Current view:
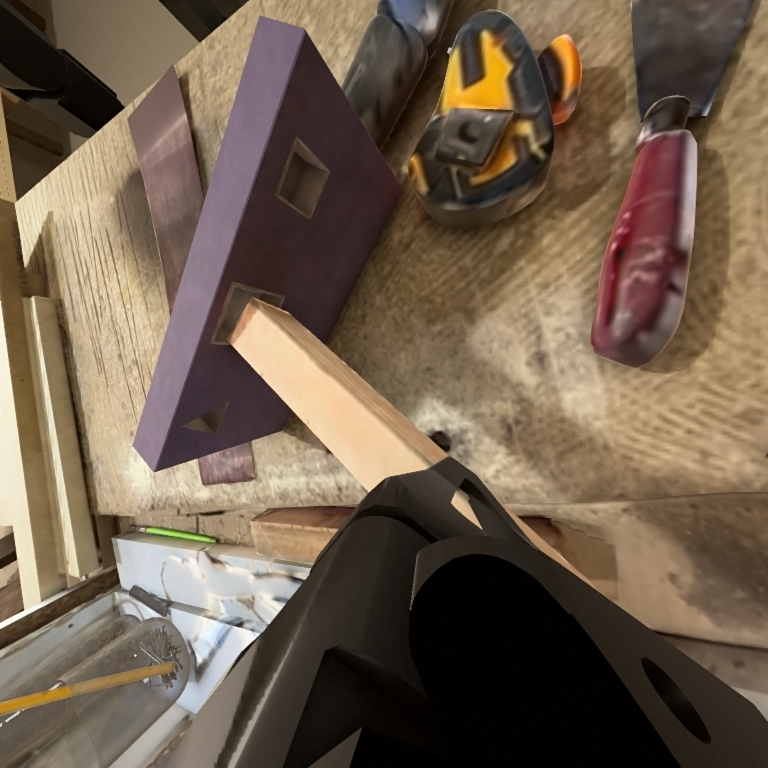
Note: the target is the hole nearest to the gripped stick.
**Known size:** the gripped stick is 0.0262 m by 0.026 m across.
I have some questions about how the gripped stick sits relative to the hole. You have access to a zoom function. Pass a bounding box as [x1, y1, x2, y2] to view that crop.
[170, 220, 400, 450]
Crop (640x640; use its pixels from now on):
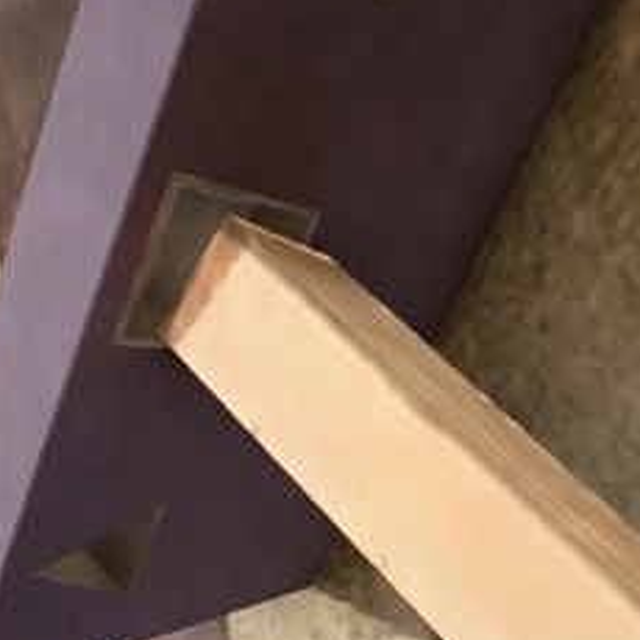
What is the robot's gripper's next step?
Swing the gripped stick's back end 4° toward the top of the picture, pivoting on its leading end. Twist it 8° anticlockwise, as seen from its back end. Move the gripped stick 2.9 mm toward the viewer. Then guide it straight in.
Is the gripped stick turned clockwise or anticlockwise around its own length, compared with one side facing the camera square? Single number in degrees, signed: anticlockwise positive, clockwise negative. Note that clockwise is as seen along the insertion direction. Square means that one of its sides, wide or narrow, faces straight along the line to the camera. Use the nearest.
+21
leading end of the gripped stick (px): [248, 292]
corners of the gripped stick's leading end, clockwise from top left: [228, 213], [329, 258], [265, 357], [157, 331]
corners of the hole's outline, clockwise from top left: [177, 181], [313, 217], [259, 345], [121, 338]
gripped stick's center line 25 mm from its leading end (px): [324, 365]
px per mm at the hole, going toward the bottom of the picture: 5.1
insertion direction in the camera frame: [-0.77, -0.57, 0.29]
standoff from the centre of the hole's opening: 4.7 mm
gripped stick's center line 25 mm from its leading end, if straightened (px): [333, 359]
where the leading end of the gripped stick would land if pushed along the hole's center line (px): [233, 280]
